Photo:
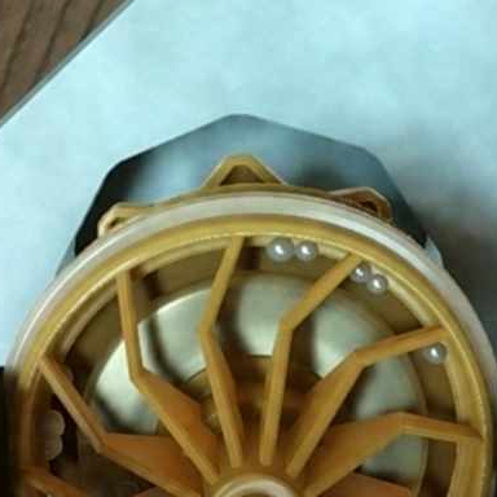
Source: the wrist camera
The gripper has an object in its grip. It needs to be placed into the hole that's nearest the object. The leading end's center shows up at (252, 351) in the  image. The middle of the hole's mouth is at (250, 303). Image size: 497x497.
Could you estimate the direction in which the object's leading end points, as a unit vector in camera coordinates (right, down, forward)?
[-0.02, -0.15, 0.99]
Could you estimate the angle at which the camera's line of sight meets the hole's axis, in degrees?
25
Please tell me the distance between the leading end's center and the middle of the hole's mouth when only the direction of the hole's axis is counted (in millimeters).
7.2
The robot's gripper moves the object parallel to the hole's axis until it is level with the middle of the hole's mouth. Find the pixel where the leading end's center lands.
(253, 325)
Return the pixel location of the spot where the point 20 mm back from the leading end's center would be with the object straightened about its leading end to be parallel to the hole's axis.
(249, 445)
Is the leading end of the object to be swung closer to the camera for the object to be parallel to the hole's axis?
yes
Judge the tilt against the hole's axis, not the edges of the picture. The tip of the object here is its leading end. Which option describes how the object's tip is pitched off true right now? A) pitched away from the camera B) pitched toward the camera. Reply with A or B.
A
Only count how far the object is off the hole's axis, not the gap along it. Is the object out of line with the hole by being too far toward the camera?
No
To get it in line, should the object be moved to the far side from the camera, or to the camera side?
To the camera side, 3.1 mm.
